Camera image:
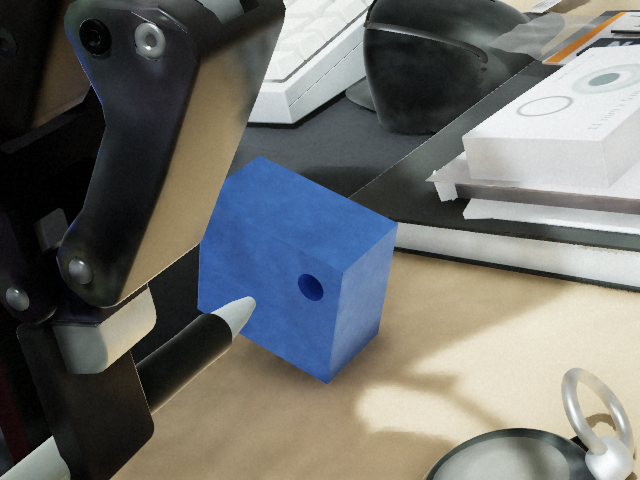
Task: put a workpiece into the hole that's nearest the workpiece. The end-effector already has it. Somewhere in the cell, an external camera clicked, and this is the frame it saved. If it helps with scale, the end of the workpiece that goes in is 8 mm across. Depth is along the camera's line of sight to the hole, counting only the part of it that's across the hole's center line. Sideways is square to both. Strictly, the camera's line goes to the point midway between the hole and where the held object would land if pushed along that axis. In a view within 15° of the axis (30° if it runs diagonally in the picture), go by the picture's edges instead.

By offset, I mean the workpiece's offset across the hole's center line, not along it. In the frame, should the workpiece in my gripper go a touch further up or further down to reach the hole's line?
down
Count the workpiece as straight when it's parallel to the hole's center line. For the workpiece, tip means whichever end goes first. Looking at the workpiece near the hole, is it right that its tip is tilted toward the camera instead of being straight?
No
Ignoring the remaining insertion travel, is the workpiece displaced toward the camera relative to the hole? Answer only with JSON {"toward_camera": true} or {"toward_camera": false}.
{"toward_camera": false}
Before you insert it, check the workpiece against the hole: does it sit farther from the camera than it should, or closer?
Farther
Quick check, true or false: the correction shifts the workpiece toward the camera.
True
